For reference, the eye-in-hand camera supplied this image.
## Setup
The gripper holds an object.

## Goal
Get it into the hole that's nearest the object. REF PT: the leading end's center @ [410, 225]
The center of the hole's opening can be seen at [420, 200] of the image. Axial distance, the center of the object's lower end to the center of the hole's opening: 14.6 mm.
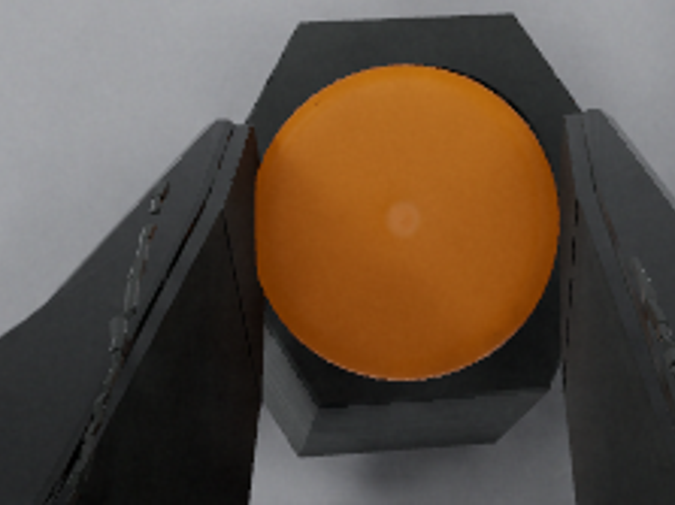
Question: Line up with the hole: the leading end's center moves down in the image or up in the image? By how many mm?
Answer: up, 5.2 mm
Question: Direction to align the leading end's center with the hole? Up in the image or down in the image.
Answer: up
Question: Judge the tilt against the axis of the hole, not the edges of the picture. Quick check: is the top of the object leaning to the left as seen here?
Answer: Yes.
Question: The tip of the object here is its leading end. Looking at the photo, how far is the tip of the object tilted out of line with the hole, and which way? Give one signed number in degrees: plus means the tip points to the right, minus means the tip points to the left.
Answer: 7.9°
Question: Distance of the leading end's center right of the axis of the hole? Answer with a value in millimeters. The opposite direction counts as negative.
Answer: -2.1
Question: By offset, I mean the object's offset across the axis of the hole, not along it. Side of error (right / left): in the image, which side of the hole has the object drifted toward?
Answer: Left
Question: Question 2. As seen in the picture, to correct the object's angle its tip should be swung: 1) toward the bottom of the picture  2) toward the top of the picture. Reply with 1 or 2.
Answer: 1
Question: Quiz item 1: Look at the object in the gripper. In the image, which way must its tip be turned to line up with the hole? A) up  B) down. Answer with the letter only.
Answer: B
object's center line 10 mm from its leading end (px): [403, 219]
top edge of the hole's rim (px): [423, 64]
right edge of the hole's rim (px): [559, 204]
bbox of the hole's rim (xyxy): [279, 64, 559, 343]
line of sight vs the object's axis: 3.5°
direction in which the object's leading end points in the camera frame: [0.00, 0.24, 0.97]
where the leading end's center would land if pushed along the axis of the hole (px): [392, 266]
